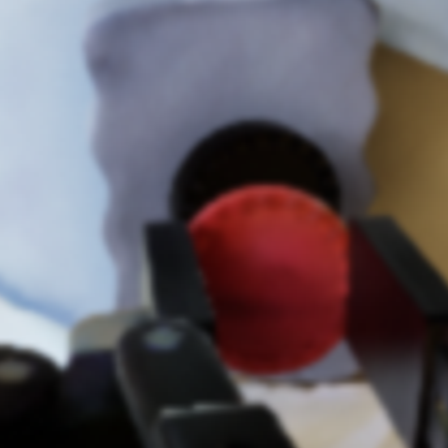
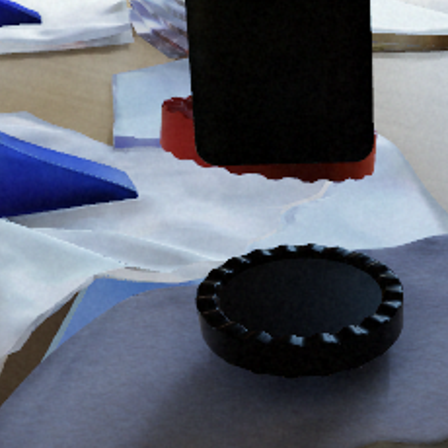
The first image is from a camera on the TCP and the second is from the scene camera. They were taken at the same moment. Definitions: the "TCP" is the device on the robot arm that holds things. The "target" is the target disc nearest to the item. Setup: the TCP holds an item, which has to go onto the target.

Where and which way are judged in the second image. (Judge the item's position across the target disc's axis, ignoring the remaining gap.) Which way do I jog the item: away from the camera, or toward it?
toward

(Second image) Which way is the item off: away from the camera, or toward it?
away

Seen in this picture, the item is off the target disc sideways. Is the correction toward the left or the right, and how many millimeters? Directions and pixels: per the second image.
Toward the right, 4.1 mm

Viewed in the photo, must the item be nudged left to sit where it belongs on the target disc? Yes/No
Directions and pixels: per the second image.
No

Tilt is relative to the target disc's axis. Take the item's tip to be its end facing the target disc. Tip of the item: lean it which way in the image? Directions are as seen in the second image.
Right

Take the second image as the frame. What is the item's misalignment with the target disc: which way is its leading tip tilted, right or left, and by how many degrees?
Left, 8 degrees

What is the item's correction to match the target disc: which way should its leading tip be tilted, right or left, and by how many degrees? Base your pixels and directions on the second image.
Right, 8 degrees

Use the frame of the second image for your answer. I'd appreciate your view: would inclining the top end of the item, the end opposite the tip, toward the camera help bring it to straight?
Yes
